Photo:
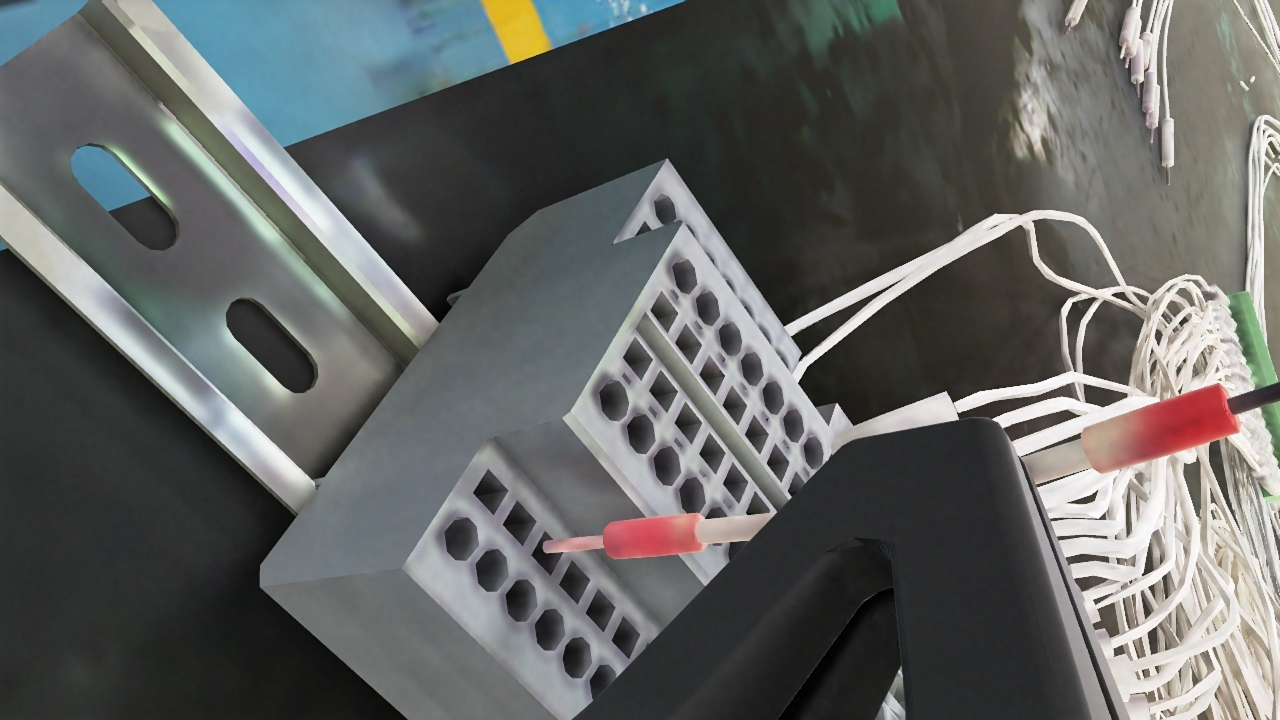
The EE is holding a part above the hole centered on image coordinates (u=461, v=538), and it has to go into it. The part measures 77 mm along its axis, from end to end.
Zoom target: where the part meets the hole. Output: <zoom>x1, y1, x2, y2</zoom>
<zoom>410, 280, 770, 640</zoom>
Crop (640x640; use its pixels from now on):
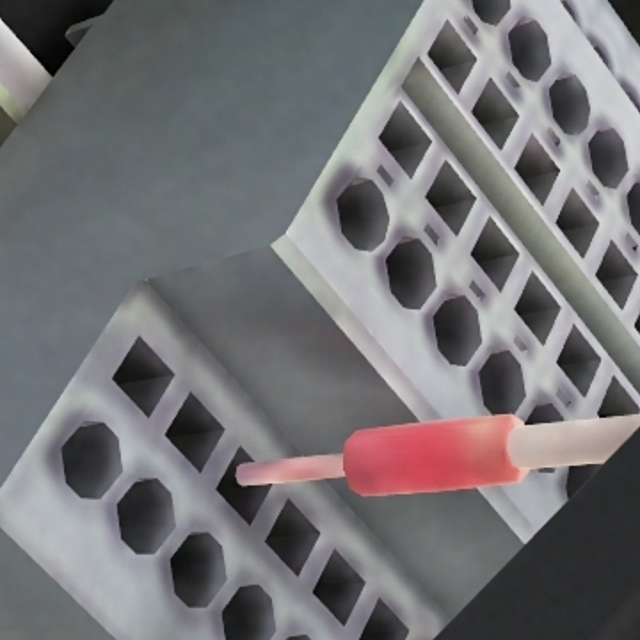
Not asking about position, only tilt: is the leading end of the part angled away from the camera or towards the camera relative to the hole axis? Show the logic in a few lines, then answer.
Leading end at (241, 476)
20 mm back along its center line: (505, 413)
If it were straight, that would be at (493, 438)
The difference has a component of 16.8 px away from the camera
At about 11.63 px/mm, that's 16.8 / 11.63 = 1.4 mm
Its rear end leans asin(1.4 / 20) = 4° that way, so its leading end points towards the camera
=> Towards
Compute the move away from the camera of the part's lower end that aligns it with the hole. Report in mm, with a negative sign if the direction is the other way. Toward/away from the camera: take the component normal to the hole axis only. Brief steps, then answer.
Leading end at (241, 476), hole at (91, 459)
Gap along the axis ≈ 1.6 mm
Pushed straight in, it lands at (223, 479)
Its miss has a component of 128.6 px away from the camera
Scale that way ≈ 12.86 px/mm
Offset = 128.6 / 12.86 = 10.0 mm
=> -10.0
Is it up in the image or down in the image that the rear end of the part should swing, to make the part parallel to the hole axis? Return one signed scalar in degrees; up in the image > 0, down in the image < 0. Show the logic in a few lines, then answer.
Leading end at (241, 476)
20 mm back along its center line: (505, 413)
If it were straight, that would be at (493, 438)
The difference has a component of 22.3 px up in the image
At about 18.57 px/mm, that's 22.3 / 18.57 = 1.2 mm
Its rear end leans asin(1.2 / 20) = 3° that way, so its leading end points down in the image
=> -3
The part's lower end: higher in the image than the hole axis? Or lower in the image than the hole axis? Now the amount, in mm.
Lower, 2.4 mm
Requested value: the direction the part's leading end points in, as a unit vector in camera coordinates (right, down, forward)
[-0.77, 0.27, 0.58]
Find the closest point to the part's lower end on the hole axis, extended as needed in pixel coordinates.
(108, 456)
